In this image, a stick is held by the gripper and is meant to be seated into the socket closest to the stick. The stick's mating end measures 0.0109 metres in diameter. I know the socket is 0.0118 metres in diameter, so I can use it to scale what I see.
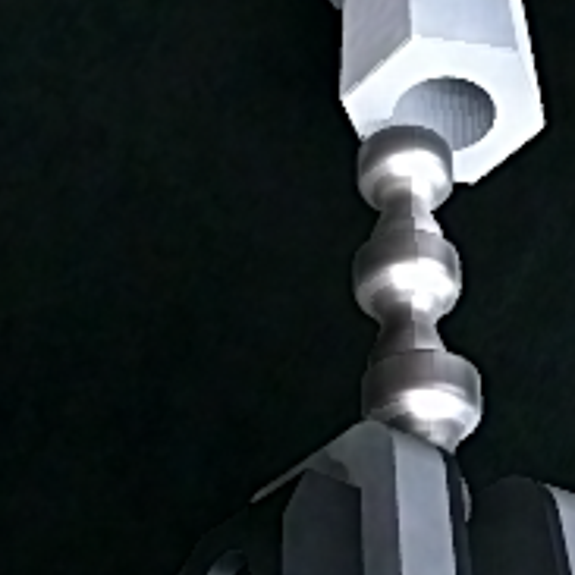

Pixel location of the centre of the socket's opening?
(444, 115)
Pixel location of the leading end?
(405, 156)
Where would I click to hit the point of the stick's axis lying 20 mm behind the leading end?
(407, 290)
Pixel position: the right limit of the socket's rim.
(496, 112)
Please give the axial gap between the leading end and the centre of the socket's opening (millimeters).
2.2
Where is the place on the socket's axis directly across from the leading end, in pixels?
(445, 128)
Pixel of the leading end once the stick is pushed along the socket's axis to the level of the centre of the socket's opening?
(404, 143)
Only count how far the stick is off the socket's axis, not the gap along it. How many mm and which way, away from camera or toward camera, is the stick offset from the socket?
4.1 mm away from the camera.
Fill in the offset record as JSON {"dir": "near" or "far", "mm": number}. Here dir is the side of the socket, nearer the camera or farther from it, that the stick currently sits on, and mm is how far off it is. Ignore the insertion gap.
{"dir": "far", "mm": 4.1}
